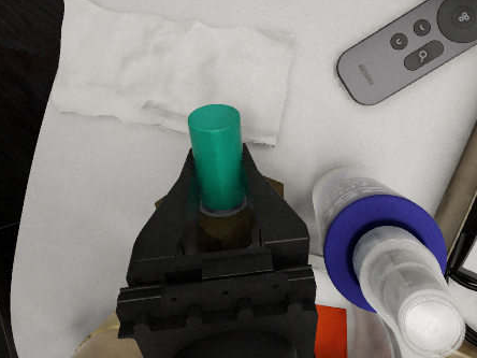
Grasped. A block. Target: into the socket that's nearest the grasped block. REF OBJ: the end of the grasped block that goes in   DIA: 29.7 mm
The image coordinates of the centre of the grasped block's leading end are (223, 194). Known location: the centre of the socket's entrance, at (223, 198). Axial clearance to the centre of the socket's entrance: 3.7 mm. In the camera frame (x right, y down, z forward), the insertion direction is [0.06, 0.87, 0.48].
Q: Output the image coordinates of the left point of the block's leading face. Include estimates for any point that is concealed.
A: (200, 198)

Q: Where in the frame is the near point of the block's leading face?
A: (225, 210)

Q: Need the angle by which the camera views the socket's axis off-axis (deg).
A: 51°

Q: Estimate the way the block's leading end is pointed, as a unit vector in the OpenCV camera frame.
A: [0.03, 0.83, 0.56]

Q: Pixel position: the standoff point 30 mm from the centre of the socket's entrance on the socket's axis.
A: (217, 160)

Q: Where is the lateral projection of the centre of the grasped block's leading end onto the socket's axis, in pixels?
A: (222, 194)

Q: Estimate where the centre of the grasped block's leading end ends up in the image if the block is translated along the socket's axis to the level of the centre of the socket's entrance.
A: (223, 198)

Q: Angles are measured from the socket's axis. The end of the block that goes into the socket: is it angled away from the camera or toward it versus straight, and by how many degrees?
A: Away from the camera, 5°

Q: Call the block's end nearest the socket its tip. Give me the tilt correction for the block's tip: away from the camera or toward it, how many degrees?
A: Toward the camera, 5°

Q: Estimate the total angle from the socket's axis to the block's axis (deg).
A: 5°
